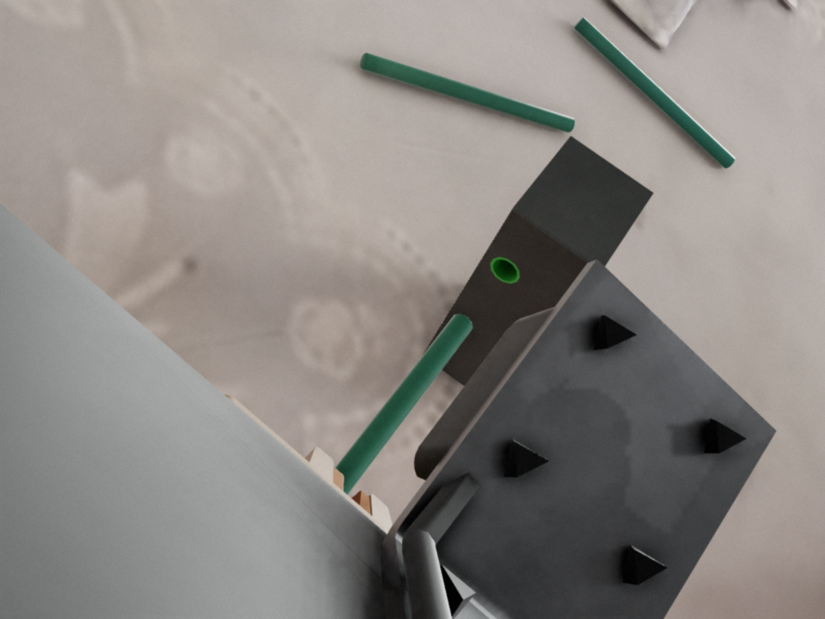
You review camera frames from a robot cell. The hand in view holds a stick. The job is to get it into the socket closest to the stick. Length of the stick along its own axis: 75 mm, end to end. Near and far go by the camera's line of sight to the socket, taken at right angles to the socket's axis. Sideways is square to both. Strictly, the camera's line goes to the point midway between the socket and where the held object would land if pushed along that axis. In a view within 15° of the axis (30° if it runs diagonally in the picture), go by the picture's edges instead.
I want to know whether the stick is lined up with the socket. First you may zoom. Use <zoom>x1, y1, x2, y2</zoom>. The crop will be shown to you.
<zoom>350, 220, 550, 420</zoom>
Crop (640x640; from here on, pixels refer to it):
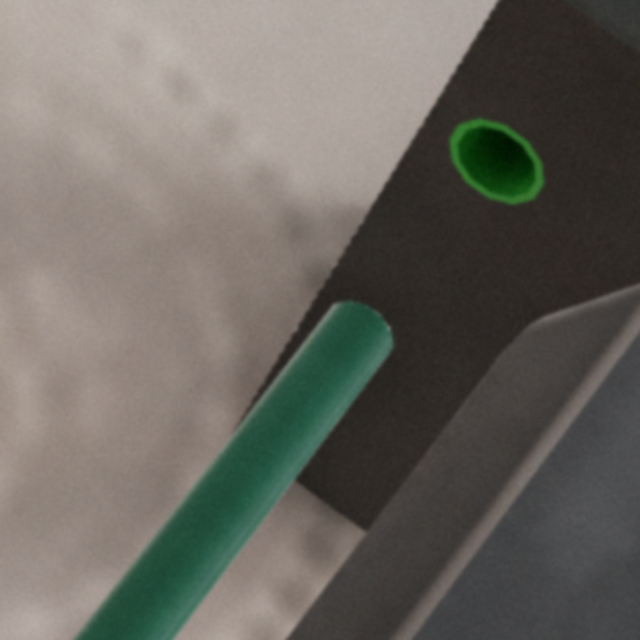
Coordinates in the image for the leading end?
(363, 326)
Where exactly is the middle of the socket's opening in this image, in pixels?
(496, 161)
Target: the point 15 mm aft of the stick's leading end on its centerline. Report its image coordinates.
(251, 473)
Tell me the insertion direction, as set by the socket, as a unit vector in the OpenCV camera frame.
[0.51, -0.62, 0.59]
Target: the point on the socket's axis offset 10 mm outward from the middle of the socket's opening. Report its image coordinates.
(429, 249)
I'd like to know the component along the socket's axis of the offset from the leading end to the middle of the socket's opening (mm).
16.9
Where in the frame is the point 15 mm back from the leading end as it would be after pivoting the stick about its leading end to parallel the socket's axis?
(252, 471)
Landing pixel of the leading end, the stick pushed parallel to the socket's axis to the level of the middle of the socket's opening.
(478, 176)
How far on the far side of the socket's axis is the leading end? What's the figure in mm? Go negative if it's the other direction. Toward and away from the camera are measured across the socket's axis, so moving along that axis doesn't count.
2.4
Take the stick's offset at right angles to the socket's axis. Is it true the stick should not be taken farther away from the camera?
Yes
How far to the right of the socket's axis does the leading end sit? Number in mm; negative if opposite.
-0.4
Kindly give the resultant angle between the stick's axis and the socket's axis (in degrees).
1
